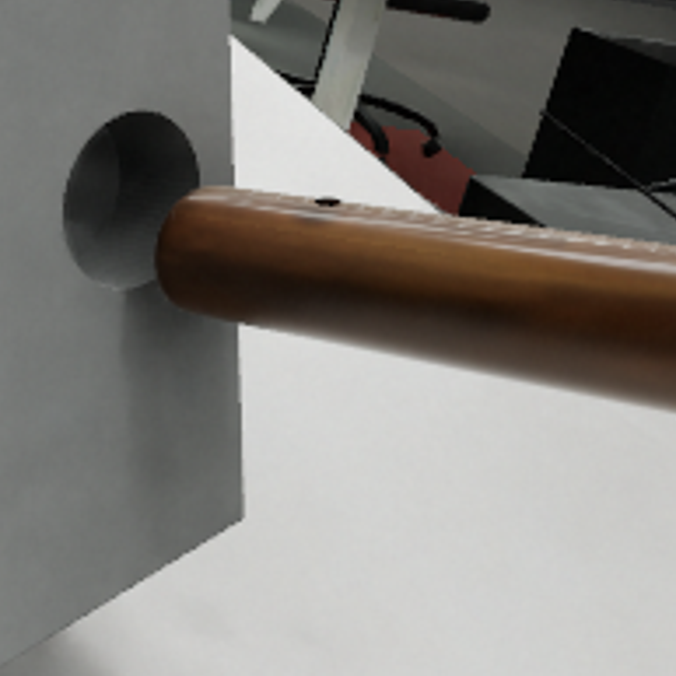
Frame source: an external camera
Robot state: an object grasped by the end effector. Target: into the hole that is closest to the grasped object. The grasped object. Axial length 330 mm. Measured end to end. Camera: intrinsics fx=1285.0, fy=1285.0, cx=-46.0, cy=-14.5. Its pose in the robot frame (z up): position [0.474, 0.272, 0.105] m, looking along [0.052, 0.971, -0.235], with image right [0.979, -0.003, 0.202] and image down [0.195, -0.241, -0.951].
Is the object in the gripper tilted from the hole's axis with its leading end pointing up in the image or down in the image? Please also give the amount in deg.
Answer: 1° down

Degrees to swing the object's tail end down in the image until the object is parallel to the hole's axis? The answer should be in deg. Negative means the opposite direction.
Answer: 1

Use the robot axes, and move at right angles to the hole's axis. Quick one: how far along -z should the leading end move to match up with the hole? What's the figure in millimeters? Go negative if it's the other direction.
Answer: -5

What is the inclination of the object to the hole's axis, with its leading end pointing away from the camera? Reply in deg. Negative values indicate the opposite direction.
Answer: -3

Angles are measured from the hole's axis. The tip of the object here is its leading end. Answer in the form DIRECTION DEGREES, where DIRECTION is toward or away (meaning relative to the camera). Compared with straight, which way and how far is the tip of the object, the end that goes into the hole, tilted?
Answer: toward 3

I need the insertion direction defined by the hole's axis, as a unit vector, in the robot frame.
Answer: [-0.64, 0.71, -0.30]

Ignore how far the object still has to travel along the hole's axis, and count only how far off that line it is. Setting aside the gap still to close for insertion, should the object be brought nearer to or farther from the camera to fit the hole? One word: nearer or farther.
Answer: nearer

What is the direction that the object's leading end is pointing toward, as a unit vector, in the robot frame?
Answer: [-0.68, 0.67, -0.30]

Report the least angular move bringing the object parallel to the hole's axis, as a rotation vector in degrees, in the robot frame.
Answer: [1, -1, -3]

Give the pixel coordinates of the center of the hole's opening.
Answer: (135, 199)

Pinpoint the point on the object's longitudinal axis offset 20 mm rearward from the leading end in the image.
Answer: (377, 278)

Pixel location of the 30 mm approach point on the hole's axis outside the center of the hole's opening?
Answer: (423, 247)

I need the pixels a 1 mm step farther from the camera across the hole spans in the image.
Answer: 6.3

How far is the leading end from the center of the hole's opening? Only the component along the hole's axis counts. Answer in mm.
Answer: 2 mm

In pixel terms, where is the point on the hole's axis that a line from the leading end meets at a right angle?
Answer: (154, 202)

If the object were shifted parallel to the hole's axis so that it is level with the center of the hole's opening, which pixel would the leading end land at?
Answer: (169, 241)

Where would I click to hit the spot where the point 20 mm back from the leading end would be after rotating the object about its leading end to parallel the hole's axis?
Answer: (371, 281)

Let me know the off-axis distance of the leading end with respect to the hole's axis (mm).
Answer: 7

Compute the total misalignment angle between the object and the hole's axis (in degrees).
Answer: 3
